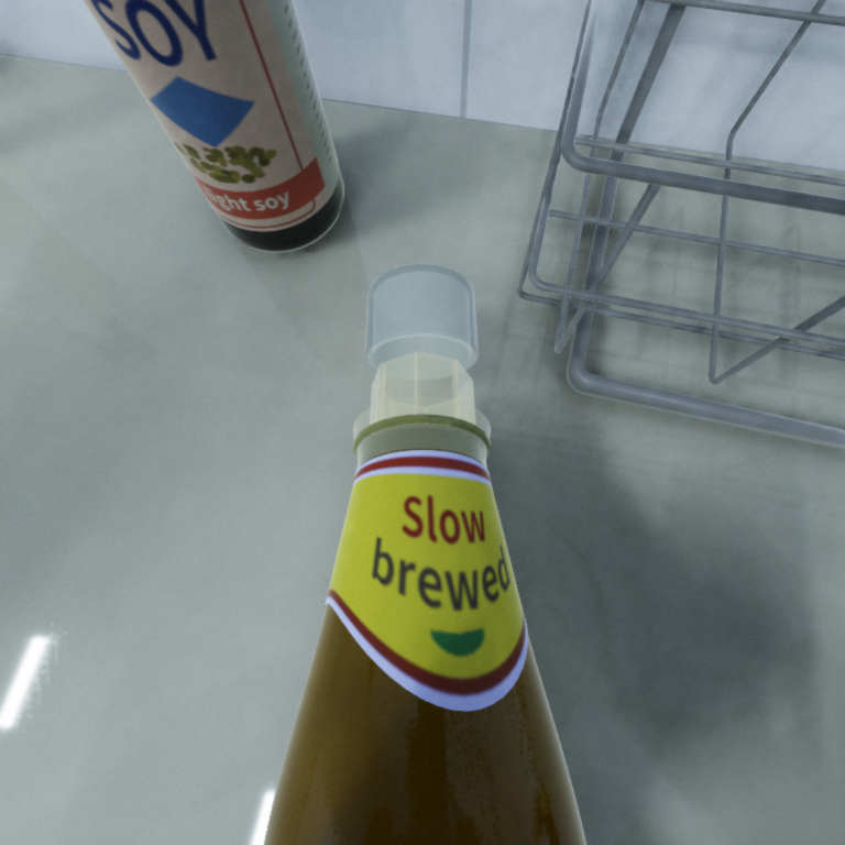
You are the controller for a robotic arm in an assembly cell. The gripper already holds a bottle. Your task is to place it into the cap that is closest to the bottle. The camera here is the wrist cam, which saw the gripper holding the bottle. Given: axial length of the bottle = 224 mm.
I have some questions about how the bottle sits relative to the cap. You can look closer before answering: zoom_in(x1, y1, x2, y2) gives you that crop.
zoom_in(230, 200, 740, 710)
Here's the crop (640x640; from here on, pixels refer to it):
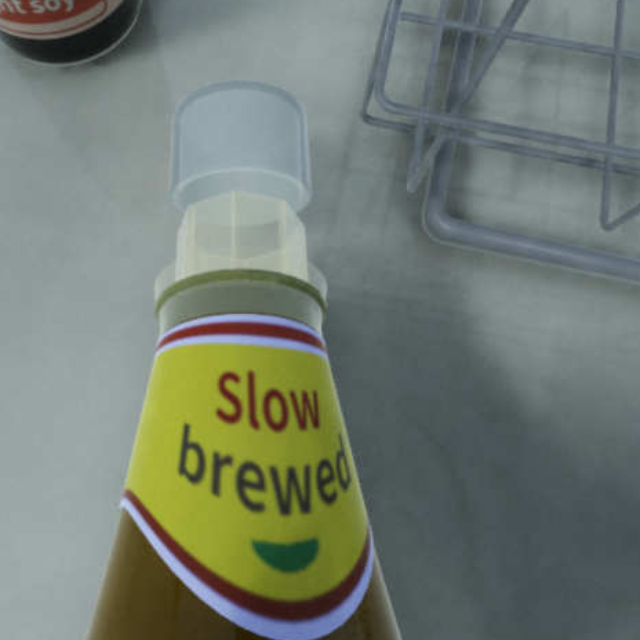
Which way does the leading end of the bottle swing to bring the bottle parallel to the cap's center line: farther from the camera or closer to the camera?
Closer
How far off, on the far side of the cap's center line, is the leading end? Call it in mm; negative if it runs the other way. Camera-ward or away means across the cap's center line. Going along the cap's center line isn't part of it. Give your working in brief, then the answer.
Leading end at (240, 229), cap at (240, 199)
Gap along the axis ≈ 9.8 mm
Pushed straight in, it lands at (240, 186)
Its miss has a component of 13.5 px closer to the camera
Scale that way ≈ 1.98 px/mm
Offset = 13.5 / 1.98 = 6.8 mm
Answer: -6.8
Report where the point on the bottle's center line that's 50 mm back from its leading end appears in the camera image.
(242, 478)
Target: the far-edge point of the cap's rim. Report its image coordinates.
(240, 223)
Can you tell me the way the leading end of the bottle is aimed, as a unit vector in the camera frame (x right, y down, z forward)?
[-0.01, -0.87, 0.49]
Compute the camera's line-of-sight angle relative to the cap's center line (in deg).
65 deg
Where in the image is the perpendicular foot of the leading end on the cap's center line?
(240, 240)
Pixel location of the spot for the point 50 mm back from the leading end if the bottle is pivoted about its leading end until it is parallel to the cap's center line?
(243, 483)
